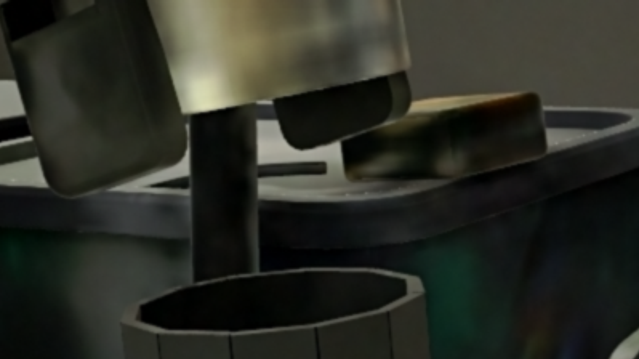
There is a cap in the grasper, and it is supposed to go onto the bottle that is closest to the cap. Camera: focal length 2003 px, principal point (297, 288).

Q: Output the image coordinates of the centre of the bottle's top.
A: (272, 297)
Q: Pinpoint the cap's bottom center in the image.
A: (237, 101)
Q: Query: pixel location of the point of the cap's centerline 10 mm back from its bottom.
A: (223, 30)
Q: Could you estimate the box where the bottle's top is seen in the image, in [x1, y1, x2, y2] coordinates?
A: [121, 268, 425, 332]
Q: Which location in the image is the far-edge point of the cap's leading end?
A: (238, 97)
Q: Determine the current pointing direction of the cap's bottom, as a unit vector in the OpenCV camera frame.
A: [0.19, 0.98, 0.12]
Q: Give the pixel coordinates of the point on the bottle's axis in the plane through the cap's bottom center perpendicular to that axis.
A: (253, 100)
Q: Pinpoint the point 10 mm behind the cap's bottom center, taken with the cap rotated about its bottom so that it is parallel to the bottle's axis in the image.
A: (230, 29)
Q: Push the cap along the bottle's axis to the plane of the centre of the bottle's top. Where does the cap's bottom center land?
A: (256, 296)
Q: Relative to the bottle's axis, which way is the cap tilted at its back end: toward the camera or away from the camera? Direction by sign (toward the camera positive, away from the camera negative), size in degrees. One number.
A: -4
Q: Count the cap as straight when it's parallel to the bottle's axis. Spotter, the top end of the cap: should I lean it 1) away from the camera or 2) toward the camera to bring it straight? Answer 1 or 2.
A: 2
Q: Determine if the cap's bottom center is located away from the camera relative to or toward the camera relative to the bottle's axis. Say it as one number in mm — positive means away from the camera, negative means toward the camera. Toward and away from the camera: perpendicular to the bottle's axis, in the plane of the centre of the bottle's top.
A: +2.0
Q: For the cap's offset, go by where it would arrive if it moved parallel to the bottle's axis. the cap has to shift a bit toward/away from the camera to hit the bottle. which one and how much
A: toward, 2.0 mm
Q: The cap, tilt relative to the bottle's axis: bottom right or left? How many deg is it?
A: 5° right
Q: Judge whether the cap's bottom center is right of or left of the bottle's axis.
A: Left
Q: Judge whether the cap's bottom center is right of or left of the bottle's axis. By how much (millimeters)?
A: 2.3 mm left
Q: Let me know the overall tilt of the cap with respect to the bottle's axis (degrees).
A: 7
